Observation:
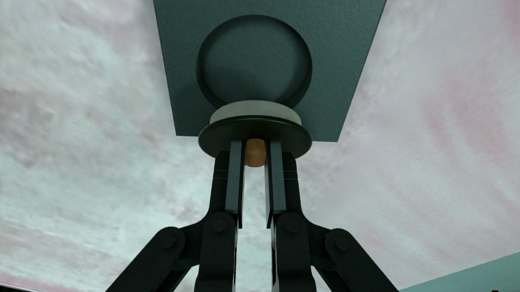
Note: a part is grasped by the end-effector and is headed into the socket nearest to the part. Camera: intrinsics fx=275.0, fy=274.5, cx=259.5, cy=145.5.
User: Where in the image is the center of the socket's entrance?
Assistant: [254, 75]
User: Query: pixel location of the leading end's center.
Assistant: [255, 124]
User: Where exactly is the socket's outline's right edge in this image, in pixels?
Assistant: [312, 74]
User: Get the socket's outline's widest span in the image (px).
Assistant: 117 px
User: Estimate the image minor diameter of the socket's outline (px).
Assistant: 107 px
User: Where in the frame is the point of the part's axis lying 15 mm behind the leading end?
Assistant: [255, 149]
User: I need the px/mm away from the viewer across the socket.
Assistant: 1.7
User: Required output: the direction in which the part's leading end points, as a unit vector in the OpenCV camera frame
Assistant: [0.00, -0.92, 0.40]
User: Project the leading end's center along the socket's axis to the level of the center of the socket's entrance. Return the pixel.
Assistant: [255, 110]
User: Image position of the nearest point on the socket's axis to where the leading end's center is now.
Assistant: [254, 88]
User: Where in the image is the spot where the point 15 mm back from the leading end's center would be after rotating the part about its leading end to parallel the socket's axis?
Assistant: [256, 142]
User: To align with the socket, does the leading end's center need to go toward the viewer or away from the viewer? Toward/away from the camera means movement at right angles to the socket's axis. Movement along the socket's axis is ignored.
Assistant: toward
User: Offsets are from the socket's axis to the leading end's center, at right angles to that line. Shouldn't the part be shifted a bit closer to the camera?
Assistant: Yes
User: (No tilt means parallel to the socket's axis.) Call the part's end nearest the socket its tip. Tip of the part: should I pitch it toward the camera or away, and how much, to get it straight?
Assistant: Away, 24.1°
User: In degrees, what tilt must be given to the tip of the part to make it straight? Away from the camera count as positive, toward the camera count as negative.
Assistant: +24.1°
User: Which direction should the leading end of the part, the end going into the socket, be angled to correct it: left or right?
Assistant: left
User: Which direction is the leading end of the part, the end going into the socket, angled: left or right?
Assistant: right
